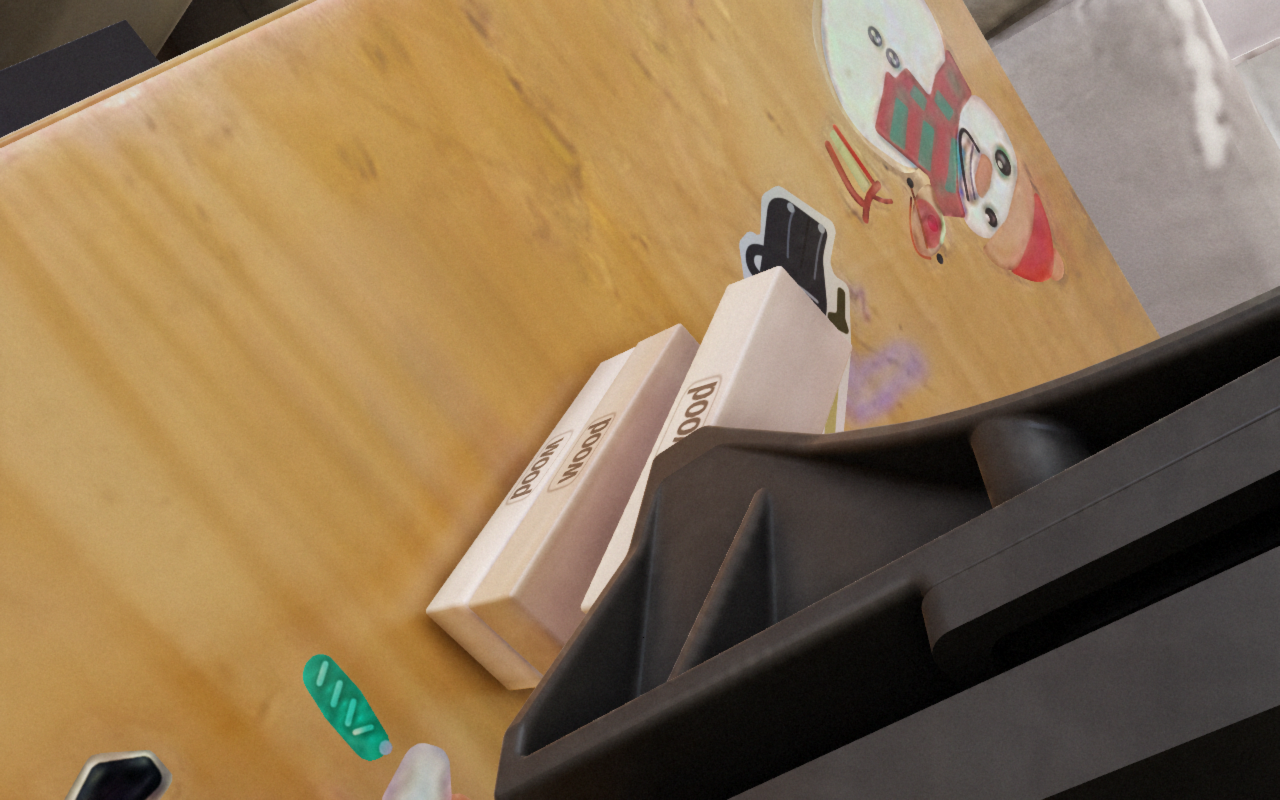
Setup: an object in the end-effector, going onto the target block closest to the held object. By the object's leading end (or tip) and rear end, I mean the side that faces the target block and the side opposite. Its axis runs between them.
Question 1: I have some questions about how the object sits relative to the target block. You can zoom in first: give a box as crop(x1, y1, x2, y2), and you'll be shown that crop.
crop(360, 150, 1010, 800)
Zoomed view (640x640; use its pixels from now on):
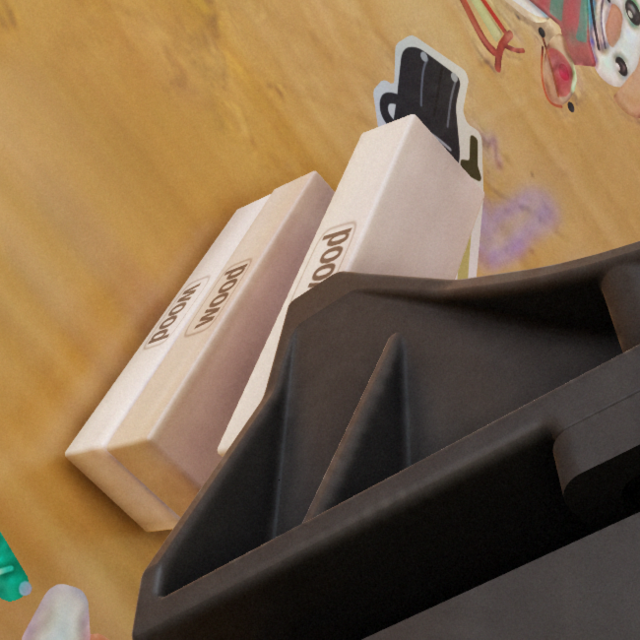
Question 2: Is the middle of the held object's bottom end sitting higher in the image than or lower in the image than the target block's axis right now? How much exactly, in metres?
0.000 m
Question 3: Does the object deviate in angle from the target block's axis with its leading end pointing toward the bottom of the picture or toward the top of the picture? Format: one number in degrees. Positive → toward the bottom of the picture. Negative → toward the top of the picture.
-4
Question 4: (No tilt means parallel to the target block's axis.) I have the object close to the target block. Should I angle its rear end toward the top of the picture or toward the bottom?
Top
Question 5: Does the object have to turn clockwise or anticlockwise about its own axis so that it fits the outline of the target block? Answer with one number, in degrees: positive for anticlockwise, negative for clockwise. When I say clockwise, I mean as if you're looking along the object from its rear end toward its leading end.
-7
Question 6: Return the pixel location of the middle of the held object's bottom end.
(337, 315)
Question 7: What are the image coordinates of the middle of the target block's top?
(281, 330)
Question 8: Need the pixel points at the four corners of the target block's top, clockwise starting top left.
(315, 166), (386, 246), (239, 527), (144, 439)
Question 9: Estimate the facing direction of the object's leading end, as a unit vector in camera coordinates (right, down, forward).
[-0.66, 0.20, 0.72]
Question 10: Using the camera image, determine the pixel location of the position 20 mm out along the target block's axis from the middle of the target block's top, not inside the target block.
(350, 308)
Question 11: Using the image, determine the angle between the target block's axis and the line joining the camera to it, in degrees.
43°
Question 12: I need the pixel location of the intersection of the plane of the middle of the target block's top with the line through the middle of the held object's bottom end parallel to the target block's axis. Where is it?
(281, 332)
